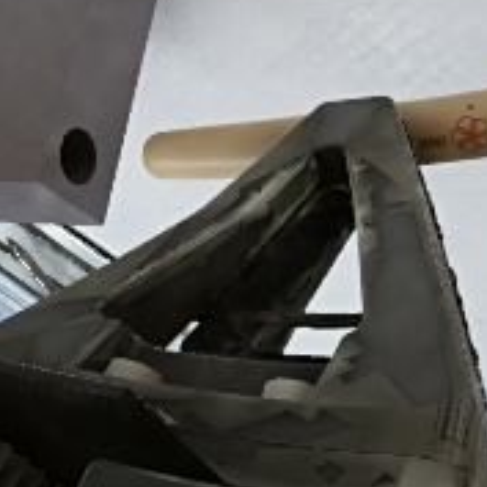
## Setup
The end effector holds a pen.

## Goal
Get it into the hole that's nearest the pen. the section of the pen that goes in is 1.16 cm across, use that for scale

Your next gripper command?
Shift the pen 0.06 cm up in the image and 0.88 cm toward the camera. Then push it straight in.
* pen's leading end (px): (147, 156)
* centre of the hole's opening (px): (78, 156)
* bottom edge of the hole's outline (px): (80, 185)
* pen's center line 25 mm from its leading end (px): (254, 149)
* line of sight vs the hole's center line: 52°
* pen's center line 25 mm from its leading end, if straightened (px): (254, 149)
